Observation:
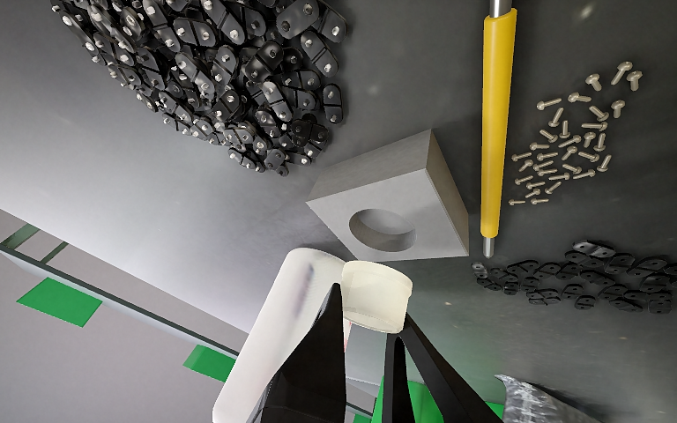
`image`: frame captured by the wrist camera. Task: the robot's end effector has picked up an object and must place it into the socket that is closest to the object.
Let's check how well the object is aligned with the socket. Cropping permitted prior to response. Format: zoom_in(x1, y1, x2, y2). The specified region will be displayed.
zoom_in(300, 170, 490, 360)
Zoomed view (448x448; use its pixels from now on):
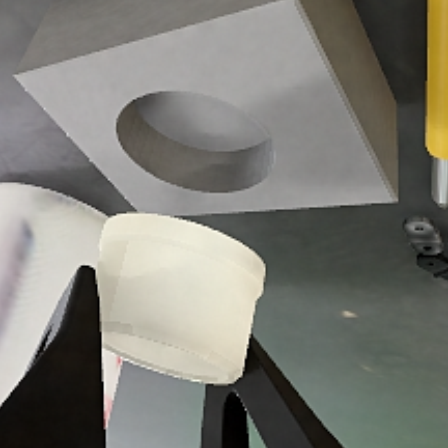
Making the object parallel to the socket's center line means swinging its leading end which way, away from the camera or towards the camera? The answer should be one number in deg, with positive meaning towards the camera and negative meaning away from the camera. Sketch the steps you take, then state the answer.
Leading end at [182, 248]
20 mm back along its center line: [164, 331]
If it were straight, that would be at [164, 328]
The difference has a component of 3.5 px away from the camera
At about 1.54 px/mm, that's 3.5 / 1.54 = 2.3 mm
Its rear end leans asin(2.3 / 20) = 7° that way, so its leading end points towards the camera
Answer: -7
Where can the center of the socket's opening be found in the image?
[192, 146]
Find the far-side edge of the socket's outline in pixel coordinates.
[183, 188]
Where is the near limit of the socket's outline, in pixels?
[204, 93]
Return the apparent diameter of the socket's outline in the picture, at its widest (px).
164
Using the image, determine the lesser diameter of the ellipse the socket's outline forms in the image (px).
95
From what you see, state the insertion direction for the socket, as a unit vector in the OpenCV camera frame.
[0.30, -0.74, 0.61]
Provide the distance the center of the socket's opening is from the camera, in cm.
16.4 cm
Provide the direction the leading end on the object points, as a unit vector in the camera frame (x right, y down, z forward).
[0.28, -0.81, 0.52]
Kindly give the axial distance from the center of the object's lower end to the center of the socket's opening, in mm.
29.1
